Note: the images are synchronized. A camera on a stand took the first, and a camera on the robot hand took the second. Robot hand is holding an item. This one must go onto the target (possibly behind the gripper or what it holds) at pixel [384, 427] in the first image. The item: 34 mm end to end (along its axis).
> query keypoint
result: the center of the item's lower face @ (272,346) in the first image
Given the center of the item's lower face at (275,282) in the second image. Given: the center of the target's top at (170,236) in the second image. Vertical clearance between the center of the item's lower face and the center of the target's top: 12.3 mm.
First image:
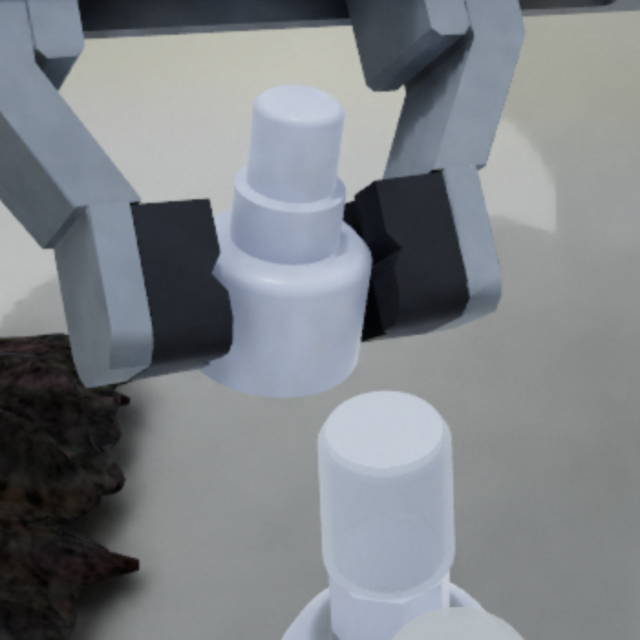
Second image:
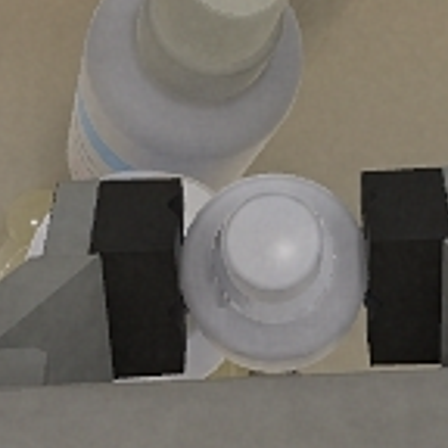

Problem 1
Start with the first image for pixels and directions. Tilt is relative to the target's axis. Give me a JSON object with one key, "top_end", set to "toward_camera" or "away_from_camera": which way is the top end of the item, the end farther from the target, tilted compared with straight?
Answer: {"top_end": "away_from_camera"}
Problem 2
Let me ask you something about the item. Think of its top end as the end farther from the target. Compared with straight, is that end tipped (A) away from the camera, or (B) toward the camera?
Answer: A
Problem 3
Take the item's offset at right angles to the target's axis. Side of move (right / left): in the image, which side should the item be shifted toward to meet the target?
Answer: Right
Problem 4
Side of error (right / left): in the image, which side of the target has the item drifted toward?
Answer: Left
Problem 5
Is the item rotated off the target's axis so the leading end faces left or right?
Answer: left
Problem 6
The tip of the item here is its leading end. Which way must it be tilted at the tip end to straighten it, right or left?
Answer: right
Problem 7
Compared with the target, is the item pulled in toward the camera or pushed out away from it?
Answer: Pushed out
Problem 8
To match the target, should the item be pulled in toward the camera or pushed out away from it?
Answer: Pulled in
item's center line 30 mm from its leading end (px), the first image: (296,131)
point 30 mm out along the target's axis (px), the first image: (376,233)
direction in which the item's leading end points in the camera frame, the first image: [-0.13, 0.86, 0.50]
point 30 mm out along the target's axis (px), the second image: (197,197)
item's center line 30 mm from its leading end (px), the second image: (272,245)
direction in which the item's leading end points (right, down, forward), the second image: [-0.04, 0.27, 0.96]
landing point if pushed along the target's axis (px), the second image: (260,293)
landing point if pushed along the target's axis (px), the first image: (278,421)
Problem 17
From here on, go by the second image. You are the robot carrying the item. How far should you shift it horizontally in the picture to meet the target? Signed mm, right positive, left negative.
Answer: -11.9 mm
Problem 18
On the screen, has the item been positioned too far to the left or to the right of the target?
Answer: It has been positioned too far to the right.
